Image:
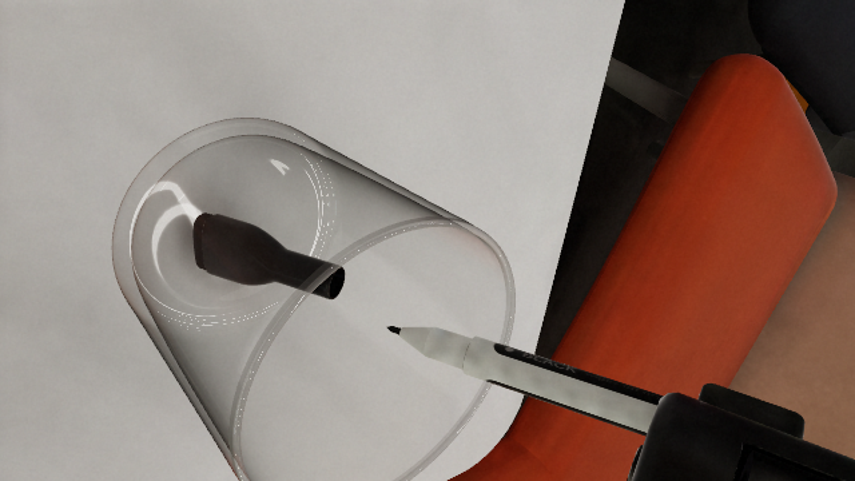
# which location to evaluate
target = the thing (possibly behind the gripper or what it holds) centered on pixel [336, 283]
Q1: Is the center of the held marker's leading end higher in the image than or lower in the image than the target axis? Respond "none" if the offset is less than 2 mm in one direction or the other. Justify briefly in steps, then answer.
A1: Leading end at (385, 326), target at (336, 283)
Gap along the axis ≈ 17.4 mm
Pushed straight in, it lands at (331, 309)
Its miss has a component of 26.5 px toward the bottom of the picture
Scale that way ≈ 3.49 px/mm
Offset = 26.5 / 3.49 = 7.6 mm
Final answer: Lower
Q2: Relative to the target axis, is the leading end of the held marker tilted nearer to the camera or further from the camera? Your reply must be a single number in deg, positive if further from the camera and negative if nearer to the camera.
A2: 4
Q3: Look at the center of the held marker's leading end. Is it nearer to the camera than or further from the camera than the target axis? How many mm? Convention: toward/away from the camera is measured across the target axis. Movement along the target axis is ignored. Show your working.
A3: Leading end at (385, 326), target at (336, 283)
Gap along the axis ≈ 17.4 mm
Pushed straight in, it lands at (331, 309)
Its miss has a component of 3.2 px further from the camera
Scale that way ≈ 1.38 px/mm
Offset = 3.2 / 1.38 = 2.3 mm
Final answer: 2.3 mm further
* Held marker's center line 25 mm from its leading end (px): (467, 354)
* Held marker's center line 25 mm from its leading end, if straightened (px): (469, 353)
